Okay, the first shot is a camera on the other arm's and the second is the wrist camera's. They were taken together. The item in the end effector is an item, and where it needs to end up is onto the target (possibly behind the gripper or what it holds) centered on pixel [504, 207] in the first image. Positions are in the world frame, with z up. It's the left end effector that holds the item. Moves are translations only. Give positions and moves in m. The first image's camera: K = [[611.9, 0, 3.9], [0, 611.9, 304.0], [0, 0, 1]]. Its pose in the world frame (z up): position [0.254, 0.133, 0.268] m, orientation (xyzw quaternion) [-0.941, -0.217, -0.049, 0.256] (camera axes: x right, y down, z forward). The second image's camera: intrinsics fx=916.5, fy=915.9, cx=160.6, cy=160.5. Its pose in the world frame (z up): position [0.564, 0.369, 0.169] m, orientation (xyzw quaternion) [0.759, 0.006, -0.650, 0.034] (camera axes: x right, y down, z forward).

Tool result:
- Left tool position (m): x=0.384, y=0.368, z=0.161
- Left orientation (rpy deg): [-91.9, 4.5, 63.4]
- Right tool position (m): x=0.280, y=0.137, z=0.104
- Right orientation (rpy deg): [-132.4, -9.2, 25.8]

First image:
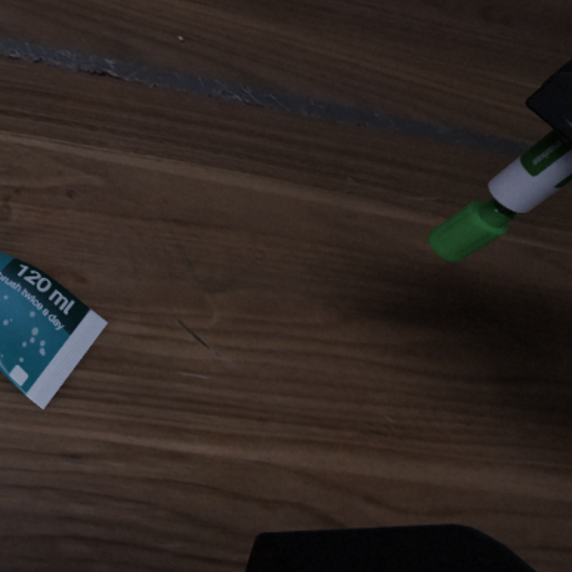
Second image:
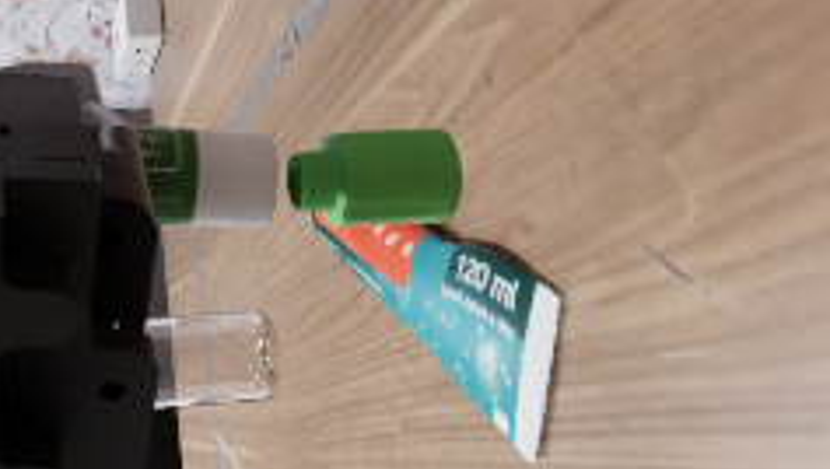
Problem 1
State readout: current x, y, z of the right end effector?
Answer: x=0.280, y=0.137, z=0.104
